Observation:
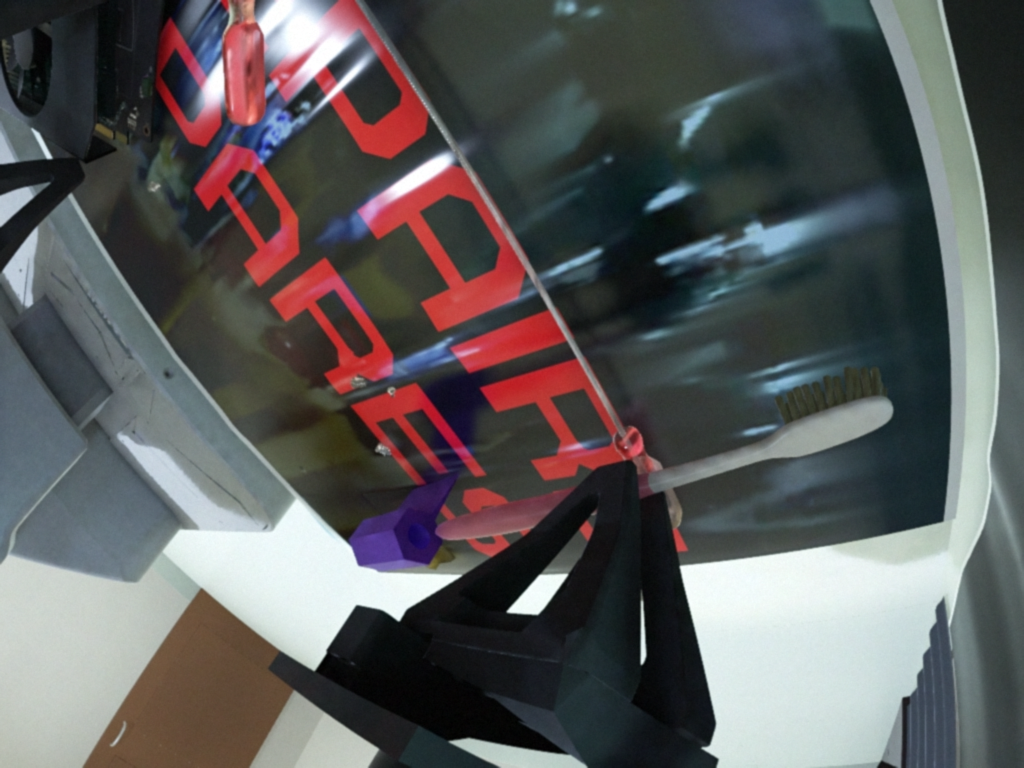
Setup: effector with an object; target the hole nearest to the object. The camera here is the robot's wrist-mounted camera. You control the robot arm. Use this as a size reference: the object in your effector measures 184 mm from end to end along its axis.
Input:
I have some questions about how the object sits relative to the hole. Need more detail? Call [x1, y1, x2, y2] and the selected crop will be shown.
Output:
[380, 480, 510, 610]
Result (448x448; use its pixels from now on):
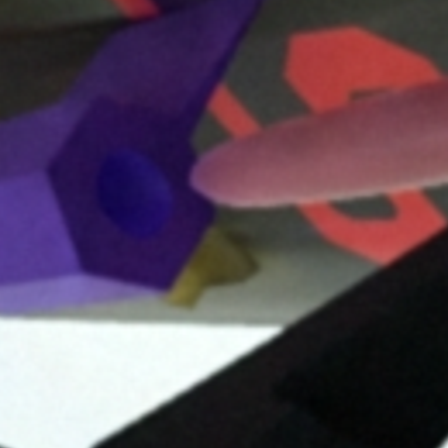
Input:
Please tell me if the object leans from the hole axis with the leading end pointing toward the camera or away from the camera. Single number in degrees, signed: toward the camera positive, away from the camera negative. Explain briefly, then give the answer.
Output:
Leading end at (198, 181)
30 mm back along its center line: (346, 151)
If it were straight, that would be at (352, 146)
The difference has a component of 7.2 px toward the camera
At about 6.16 px/mm, that's 7.2 / 6.16 = 1.2 mm
Its rear end leans asin(1.2 / 30) = 2° that way, so its leading end points away from the camera
Final answer: -2
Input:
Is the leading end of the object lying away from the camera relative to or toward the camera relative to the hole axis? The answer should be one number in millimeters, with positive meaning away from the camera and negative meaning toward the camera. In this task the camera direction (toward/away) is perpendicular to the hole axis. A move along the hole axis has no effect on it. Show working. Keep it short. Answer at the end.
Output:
Leading end at (198, 181), hole at (134, 193)
Gap along the axis ≈ 8.5 mm
Pushed straight in, it lands at (160, 190)
Its miss has a component of 26.3 px away from the camera
Scale that way ≈ 5.98 px/mm
Offset = 26.3 / 5.98 = 4.4 mm
Final answer: 4.4
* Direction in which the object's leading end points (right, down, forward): [-0.69, 0.34, 0.65]
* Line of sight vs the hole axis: 36 deg
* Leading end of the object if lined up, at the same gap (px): (172, 185)
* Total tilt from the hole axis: 2 deg
